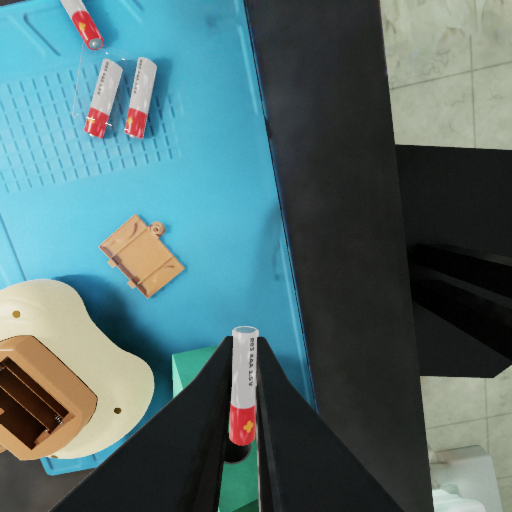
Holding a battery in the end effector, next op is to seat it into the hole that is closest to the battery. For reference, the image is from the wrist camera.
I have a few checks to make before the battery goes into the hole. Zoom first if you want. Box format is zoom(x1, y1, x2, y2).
zoom(130, 292, 350, 512)
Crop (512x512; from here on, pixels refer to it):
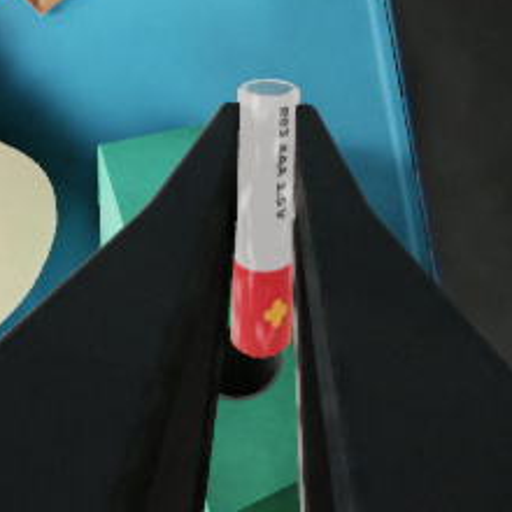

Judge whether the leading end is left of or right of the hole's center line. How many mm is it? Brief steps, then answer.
Leading end at [261, 343], hole at [239, 359]
Gap along the axis ≈ 13.7 mm
Pushed straight in, it lands at [258, 408]
Its miss has a component of 21.0 px right
Scale that way ≈ 5.48 px/mm
Offset = 21.0 / 5.48 = 3.8 mm
Answer: 3.8 mm right

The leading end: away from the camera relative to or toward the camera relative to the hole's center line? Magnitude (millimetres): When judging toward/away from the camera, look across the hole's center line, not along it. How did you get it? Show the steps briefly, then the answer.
Leading end at [261, 343], hole at [239, 359]
Gap along the axis ≈ 13.7 mm
Pushed straight in, it lands at [258, 408]
Its miss has a component of 49.3 px toward the camera
Scale that way ≈ 5.16 px/mm
Offset = 49.3 / 5.16 = 9.6 mm
Answer: 9.6 mm toward

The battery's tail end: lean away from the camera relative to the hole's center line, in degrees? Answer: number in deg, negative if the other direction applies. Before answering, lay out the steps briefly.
If it were straight, the battery would be seen about 44° from end-on
It's seen about 54° from end-on
Its tail end leans 54 - 44 = 10° away from the camera, so its leading end points toward the camera
Answer: 10

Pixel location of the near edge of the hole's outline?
[237, 397]

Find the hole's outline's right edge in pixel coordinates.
[278, 359]

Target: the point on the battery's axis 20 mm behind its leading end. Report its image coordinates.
[264, 227]

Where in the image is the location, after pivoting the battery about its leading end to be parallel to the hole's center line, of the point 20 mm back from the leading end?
[264, 240]
